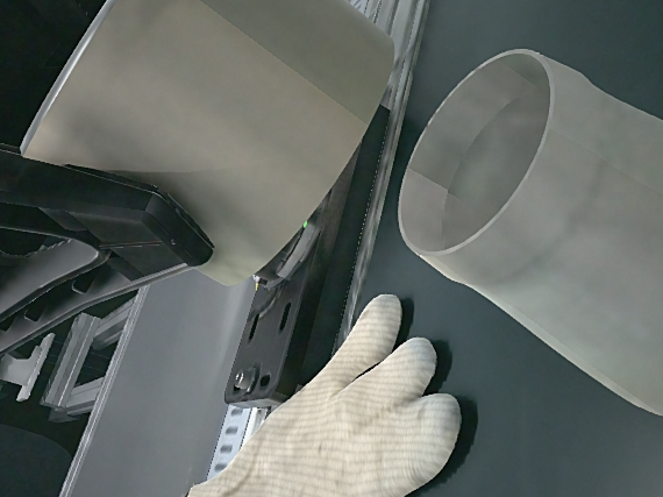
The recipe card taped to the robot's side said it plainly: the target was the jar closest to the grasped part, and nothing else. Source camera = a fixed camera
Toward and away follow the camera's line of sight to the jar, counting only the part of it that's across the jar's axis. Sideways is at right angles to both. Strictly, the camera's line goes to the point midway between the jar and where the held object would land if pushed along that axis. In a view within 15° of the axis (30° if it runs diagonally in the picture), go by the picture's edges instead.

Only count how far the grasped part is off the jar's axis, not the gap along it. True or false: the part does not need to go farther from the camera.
False

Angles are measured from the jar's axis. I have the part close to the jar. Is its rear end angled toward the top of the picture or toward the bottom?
Top

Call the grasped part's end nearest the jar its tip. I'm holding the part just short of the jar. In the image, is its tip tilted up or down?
Down

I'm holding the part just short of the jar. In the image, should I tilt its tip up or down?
Up

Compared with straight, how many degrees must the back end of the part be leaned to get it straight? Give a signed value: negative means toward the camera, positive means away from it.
-3.6°

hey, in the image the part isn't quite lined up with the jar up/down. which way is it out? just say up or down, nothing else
down

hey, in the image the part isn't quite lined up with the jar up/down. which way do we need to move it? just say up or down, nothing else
up
